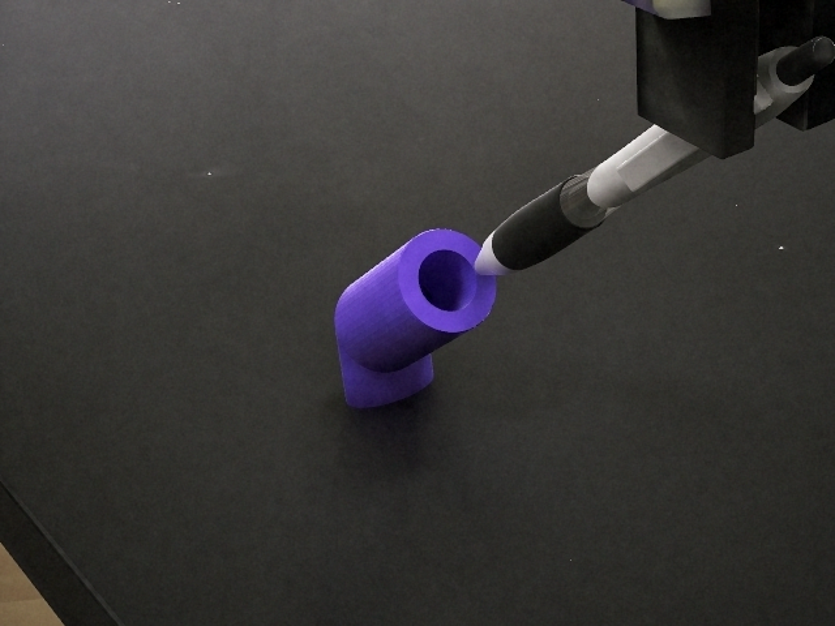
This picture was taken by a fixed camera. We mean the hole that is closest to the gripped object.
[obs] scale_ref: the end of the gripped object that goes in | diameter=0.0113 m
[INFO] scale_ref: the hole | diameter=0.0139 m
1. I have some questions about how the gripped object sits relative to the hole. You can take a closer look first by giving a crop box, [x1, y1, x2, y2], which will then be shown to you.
[390, 160, 580, 350]
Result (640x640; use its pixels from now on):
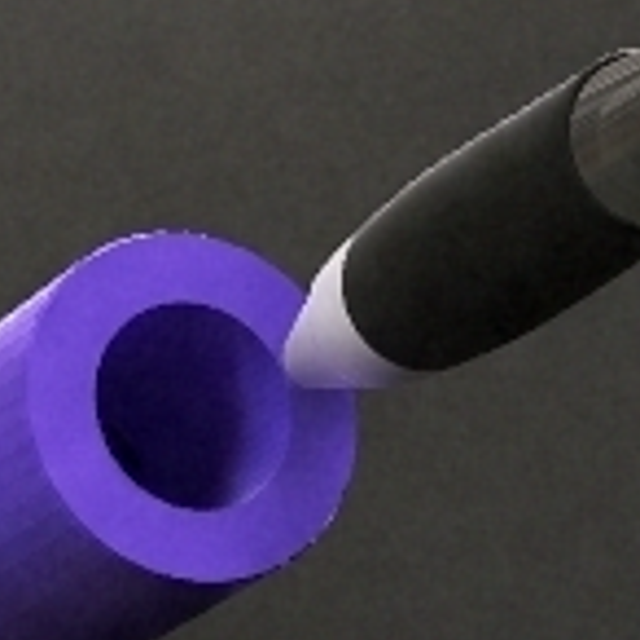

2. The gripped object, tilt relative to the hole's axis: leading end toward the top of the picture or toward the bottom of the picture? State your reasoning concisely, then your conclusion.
Leading end at (309, 359)
30 mm back along its center line: (490, 243)
If it were straight, that would be at (510, 228)
The difference has a component of 17.5 px toward the bottom of the picture
At about 15.75 px/mm, that's 17.5 / 15.75 = 1.1 mm
Its back end leans asin(1.1 / 30) = 2° that way, so its leading end points toward the top of the picture
Answer: up

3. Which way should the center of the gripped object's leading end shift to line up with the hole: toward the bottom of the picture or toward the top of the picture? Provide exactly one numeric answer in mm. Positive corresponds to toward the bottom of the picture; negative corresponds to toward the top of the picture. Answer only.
4.0

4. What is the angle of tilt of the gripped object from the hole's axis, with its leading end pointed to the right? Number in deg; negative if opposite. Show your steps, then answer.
Leading end at (309, 359)
30 mm back along its center line: (490, 243)
If it were straight, that would be at (510, 228)
The difference has a component of 20.4 px to the left
At about 14.91 px/mm, that's 20.4 / 14.91 = 1.4 mm
Its back end leans asin(1.4 / 30) = 3° that way, so its leading end points to the right
Answer: 3

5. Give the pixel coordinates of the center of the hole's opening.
(193, 406)

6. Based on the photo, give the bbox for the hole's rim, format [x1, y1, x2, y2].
[94, 302, 292, 510]

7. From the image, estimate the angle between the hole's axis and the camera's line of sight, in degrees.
28

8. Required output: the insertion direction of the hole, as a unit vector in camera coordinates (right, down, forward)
[-0.38, 0.24, 0.89]

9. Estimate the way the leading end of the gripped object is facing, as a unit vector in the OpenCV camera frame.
[-0.33, 0.21, 0.92]

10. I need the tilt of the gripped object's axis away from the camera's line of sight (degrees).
26

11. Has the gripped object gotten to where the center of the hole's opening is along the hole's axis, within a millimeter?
yes

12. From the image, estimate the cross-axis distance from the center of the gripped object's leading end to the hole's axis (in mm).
9.1
